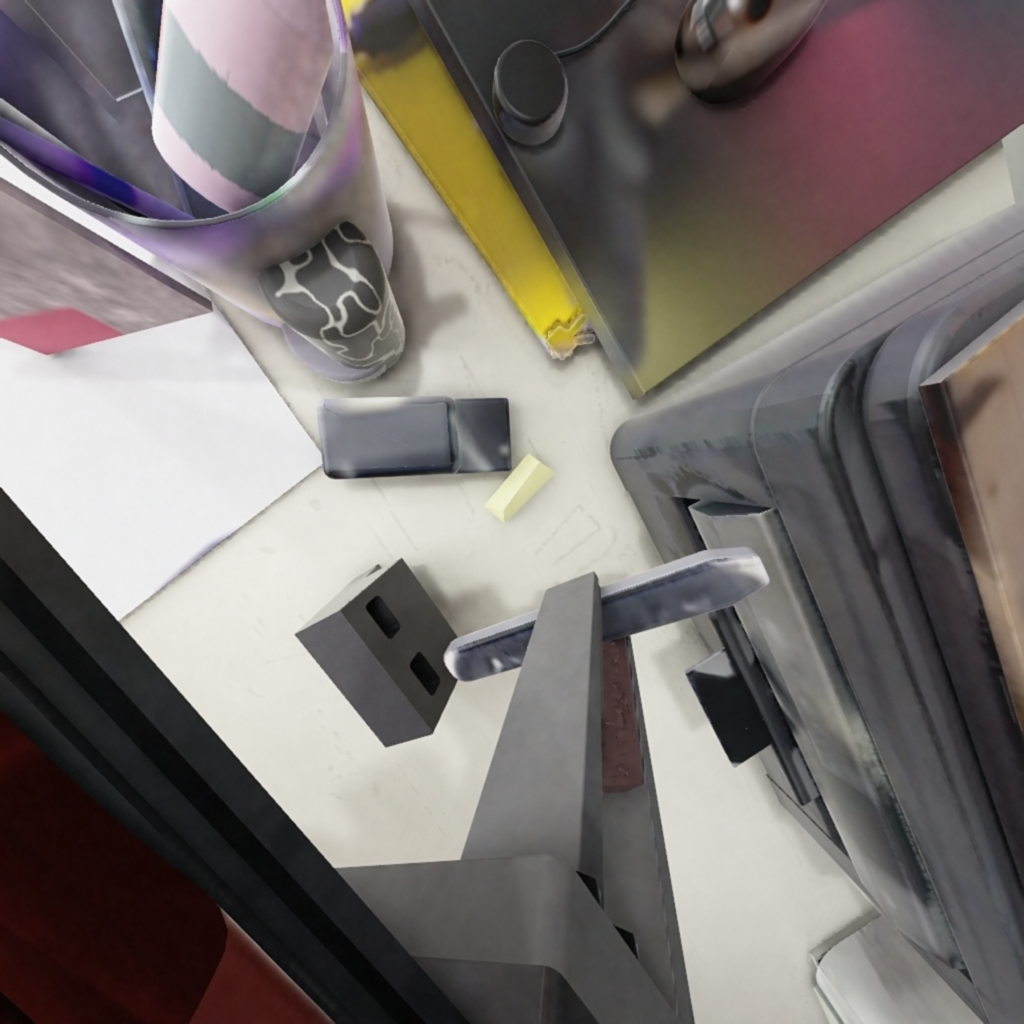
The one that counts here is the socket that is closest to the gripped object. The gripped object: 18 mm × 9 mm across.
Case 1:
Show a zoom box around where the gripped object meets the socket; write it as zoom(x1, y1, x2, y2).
zoom(350, 570, 550, 770)
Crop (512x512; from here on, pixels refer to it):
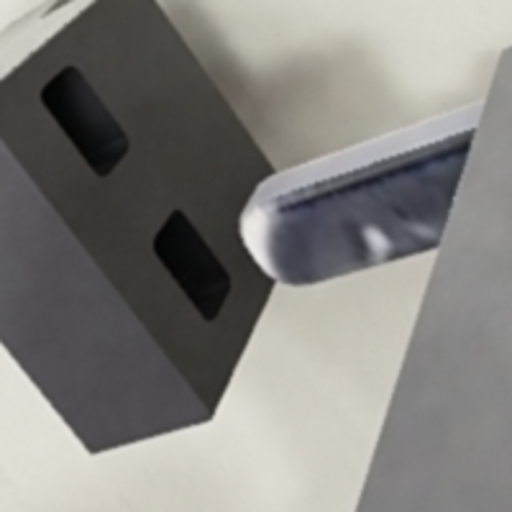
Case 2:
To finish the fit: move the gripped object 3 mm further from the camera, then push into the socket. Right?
Yes. It's already straight, so go ahead.
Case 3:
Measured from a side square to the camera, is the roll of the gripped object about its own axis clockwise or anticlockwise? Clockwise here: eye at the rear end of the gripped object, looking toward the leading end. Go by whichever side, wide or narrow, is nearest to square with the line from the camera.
anticlockwise
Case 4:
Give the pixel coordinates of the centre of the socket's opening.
(193, 264)
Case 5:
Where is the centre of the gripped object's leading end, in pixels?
(259, 239)
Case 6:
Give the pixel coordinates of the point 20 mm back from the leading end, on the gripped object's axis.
(352, 209)
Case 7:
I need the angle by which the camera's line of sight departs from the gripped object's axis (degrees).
51°
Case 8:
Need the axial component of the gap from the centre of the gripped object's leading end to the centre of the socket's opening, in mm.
18 mm
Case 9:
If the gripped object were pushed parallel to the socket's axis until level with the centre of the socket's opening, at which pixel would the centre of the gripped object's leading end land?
(181, 269)
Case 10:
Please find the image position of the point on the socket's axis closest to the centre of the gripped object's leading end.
(270, 236)
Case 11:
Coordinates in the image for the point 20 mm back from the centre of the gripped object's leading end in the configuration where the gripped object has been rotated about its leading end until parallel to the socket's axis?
(351, 205)
